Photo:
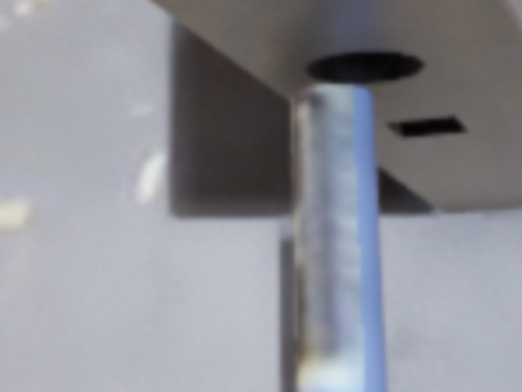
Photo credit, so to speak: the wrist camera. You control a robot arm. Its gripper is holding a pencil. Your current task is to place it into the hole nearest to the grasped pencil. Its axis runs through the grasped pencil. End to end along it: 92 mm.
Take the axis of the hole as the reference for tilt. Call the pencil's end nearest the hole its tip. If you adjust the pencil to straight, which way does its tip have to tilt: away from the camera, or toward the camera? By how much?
Toward the camera, 5 degrees
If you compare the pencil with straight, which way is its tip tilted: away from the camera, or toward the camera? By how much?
Away from the camera, 5 degrees
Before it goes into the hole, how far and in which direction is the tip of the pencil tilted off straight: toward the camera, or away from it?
5° away from the camera
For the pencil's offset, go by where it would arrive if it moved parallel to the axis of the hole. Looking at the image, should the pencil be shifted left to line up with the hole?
No
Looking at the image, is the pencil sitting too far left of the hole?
Yes
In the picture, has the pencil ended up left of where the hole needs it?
Yes
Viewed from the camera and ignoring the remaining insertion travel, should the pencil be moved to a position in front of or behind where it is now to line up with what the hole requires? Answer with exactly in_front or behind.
in_front
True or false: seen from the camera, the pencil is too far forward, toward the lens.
False
